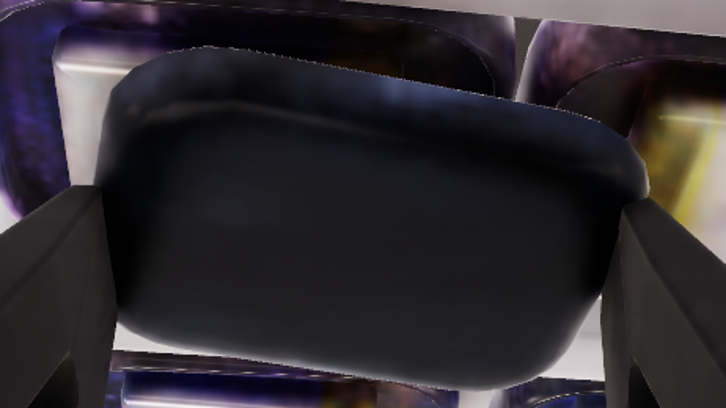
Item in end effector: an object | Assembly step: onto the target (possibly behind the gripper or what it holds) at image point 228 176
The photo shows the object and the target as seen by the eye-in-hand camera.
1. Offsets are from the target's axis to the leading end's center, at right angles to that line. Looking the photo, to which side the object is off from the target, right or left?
Right

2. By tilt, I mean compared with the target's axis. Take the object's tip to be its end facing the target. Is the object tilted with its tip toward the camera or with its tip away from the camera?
It's tilted 4° with its tip away from the camera.

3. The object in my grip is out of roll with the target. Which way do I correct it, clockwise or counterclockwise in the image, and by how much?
Counterclockwise, by 8°.

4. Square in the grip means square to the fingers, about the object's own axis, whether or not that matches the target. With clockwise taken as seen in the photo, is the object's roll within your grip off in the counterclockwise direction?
No
